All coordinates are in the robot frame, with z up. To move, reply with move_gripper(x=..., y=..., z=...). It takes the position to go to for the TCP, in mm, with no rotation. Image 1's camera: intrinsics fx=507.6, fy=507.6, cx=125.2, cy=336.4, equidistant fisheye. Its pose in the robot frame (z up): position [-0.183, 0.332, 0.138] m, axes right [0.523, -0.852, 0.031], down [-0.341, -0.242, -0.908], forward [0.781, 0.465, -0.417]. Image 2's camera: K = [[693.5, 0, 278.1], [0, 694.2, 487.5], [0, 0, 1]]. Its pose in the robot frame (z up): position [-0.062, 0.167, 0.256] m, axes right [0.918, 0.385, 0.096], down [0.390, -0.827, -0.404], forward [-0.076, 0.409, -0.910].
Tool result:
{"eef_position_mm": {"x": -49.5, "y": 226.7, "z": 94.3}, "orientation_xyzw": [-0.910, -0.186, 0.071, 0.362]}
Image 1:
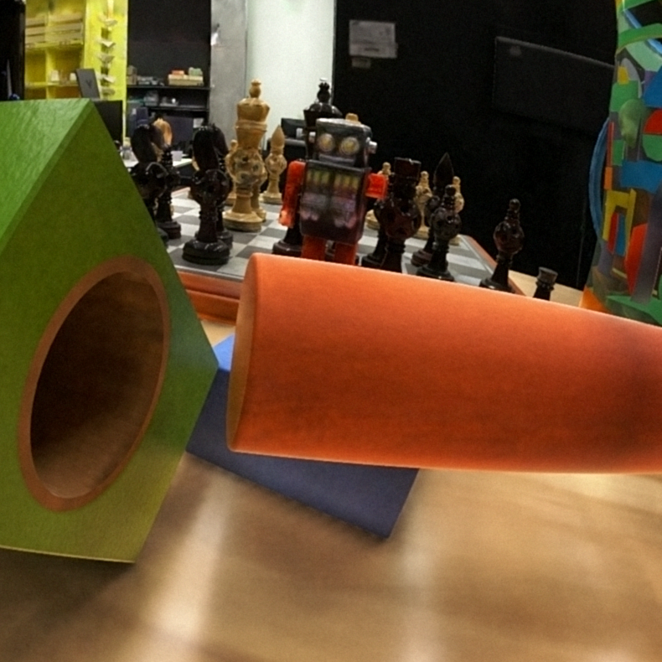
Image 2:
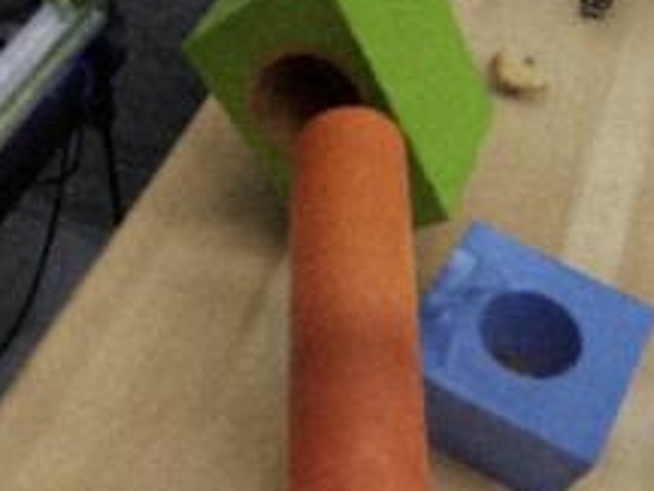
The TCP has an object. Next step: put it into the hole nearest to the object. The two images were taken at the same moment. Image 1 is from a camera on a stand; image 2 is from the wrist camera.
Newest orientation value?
[-0.910, -0.186, 0.071, 0.362]
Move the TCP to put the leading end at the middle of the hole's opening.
move_gripper(x=-68.7, y=243.2, z=90.3)
